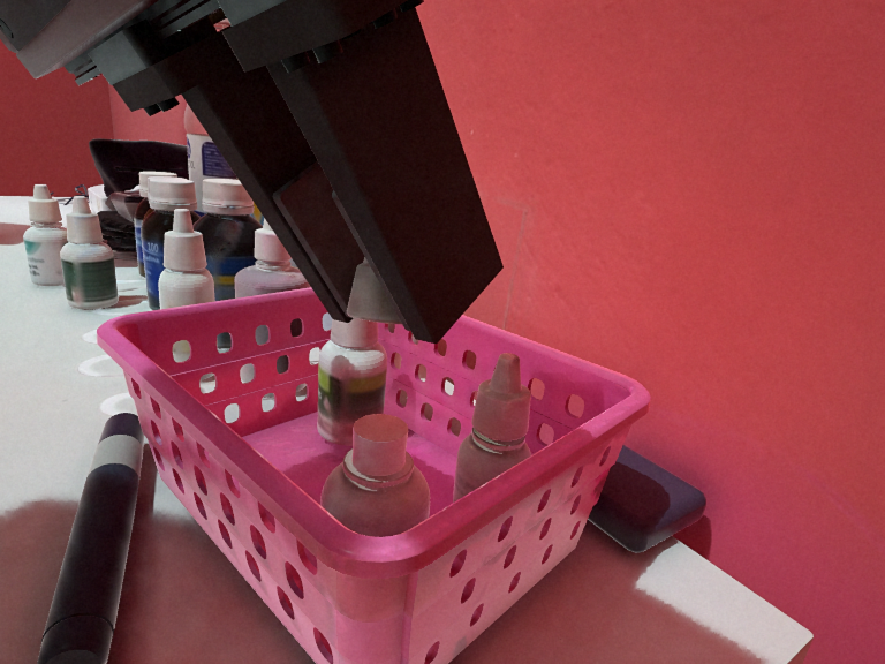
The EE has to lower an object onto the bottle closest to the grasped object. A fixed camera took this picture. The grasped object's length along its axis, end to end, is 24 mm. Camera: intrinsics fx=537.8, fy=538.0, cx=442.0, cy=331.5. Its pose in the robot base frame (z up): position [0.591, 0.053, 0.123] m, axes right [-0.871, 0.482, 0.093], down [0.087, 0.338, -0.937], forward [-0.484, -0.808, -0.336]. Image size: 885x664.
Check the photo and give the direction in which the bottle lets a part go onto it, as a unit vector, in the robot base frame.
[0.00, 0.00, -1.00]
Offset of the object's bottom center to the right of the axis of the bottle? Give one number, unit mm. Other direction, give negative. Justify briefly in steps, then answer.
Bottom at (387,319), bottle at (381,426)
Gap along the axis ≈ 29.7 mm
Pushed straight on, it lands at (380,426)
Its miss has a component of 0.6 px to the left
Scale that way ≈ 3.83 px/mm
Offset = 0.6 / 3.83 = 0.2 mm
=> -0.2
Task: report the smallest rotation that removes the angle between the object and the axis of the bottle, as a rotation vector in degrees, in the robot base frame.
[-11, 8, 0]
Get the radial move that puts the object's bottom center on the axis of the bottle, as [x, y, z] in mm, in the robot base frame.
[0.0, 0.4, 0.0]
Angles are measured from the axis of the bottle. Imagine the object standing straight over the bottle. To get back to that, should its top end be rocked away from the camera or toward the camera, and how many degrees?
Toward the camera, 13 degrees.
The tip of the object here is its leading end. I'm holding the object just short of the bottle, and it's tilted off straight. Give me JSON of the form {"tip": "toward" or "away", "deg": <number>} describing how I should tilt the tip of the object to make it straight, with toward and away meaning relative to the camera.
{"tip": "away", "deg": 13}
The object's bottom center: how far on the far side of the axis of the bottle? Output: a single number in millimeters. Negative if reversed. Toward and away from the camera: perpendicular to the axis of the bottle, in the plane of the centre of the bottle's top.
0.3
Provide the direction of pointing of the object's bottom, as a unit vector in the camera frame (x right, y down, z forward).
[-0.12, 0.99, 0.11]
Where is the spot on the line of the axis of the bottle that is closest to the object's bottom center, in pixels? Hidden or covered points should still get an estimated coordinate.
(387,320)
